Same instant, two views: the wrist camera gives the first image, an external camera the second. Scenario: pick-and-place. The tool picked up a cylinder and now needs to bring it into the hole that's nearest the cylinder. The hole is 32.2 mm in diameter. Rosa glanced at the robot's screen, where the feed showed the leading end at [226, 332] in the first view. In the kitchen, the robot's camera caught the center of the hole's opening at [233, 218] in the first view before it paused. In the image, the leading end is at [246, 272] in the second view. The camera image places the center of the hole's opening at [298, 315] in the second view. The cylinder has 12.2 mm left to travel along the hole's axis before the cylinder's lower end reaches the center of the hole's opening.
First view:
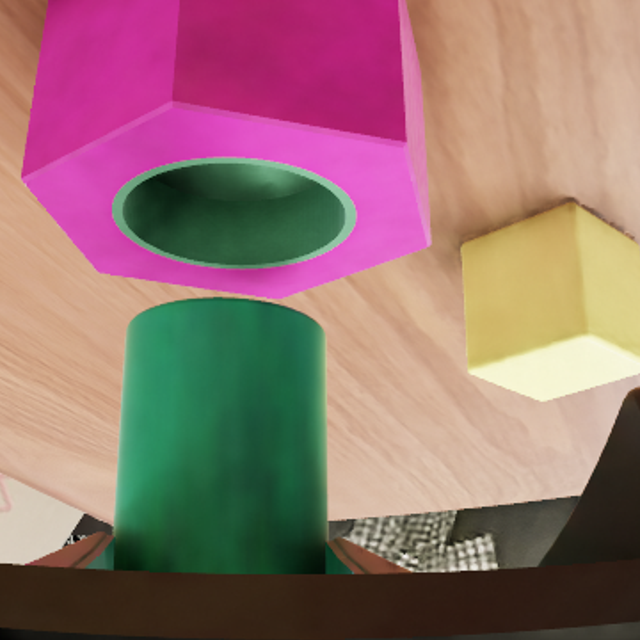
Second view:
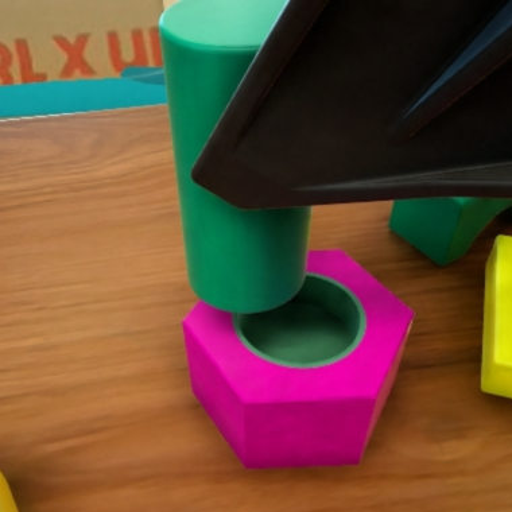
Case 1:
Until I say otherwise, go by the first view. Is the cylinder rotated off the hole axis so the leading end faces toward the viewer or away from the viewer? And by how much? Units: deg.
0°
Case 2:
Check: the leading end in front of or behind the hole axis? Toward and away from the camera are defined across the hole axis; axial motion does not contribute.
Behind
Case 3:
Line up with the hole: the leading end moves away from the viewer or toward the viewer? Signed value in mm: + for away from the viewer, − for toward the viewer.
-14
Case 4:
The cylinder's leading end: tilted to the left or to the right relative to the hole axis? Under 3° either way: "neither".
neither
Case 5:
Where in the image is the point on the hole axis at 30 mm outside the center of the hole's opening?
[226, 418]
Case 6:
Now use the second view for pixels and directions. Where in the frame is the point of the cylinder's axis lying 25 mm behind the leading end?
[244, 188]
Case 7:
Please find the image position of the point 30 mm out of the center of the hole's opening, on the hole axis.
[306, 224]
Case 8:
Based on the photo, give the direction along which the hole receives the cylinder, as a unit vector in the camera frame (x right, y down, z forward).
[0.03, 0.68, 0.74]
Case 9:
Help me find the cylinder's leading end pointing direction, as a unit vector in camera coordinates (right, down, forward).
[0.03, 0.67, 0.74]
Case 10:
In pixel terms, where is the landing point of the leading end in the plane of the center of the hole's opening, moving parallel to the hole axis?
[247, 306]
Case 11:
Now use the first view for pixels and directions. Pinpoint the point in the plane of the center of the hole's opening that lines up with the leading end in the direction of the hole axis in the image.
[228, 259]
